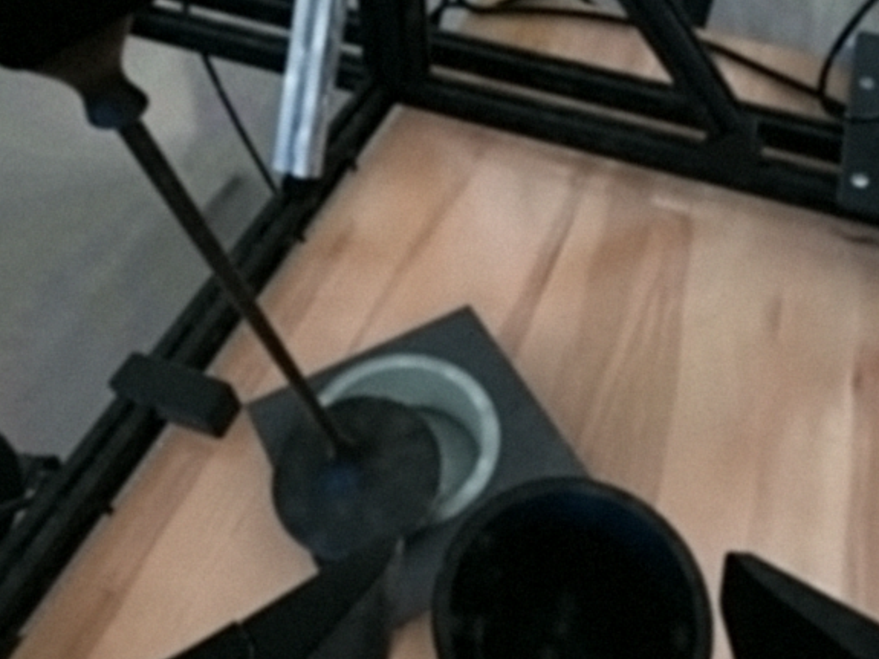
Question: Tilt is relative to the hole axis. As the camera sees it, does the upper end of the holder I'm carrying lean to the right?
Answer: No
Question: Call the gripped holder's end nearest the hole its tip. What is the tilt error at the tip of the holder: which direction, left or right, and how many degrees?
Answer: Right, 6°
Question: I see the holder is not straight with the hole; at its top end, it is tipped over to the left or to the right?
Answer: It is tipped to the left.
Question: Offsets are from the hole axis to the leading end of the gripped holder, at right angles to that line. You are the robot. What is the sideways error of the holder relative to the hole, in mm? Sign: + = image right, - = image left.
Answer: -20.4 mm
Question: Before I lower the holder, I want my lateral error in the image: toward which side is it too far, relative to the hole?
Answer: The left.
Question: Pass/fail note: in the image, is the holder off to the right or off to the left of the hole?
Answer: Off to the left
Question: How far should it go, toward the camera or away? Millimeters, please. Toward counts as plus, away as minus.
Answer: -13.9 mm
